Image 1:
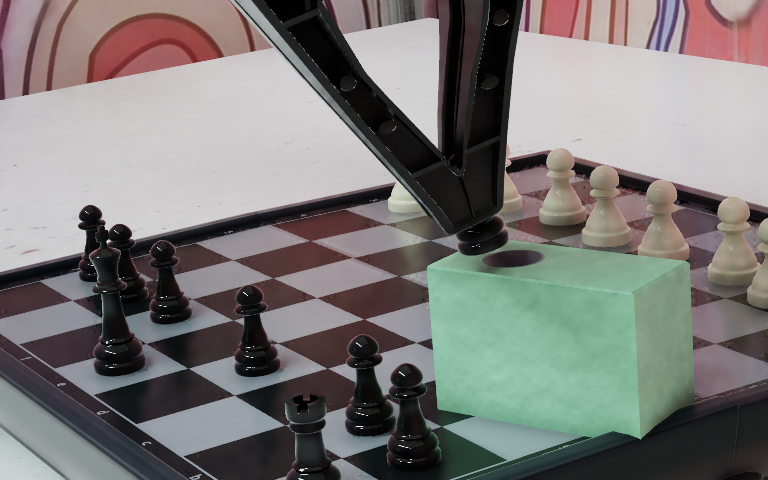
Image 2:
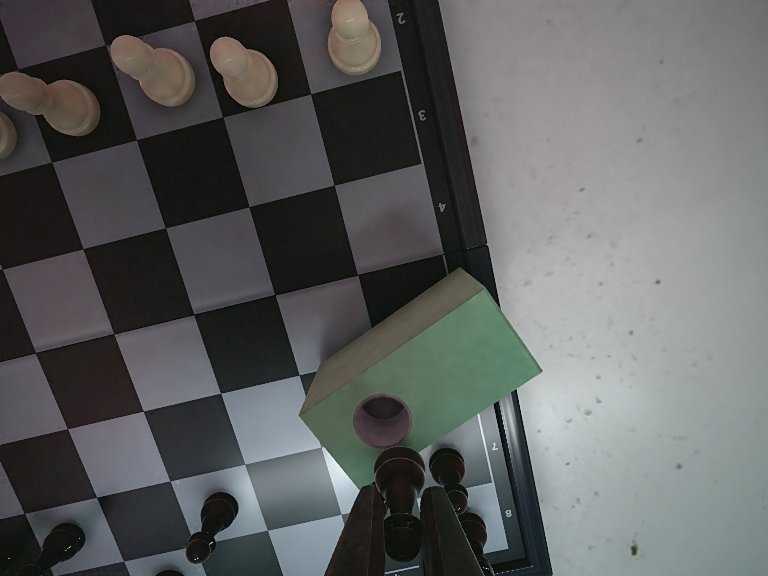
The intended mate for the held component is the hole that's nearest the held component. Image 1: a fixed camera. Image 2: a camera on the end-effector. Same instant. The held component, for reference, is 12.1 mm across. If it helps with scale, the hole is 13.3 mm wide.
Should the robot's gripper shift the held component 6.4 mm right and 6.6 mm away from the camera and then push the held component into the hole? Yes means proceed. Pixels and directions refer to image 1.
No. Swing the held component's tail end 12 degrees right and 4 degrees away from the camera, pivoting on its leading end. Then make that move, and push it straight in.
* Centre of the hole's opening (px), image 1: (513, 258)
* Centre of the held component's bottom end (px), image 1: (484, 245)
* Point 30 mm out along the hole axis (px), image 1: (505, 133)
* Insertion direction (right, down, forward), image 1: [0.08, 0.96, 0.27]
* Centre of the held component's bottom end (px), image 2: (399, 465)
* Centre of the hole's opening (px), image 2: (382, 421)
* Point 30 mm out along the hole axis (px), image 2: (381, 503)
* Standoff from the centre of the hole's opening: 5.6 mm
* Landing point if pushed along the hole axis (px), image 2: (398, 451)
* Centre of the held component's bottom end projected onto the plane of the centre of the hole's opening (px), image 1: (486, 268)
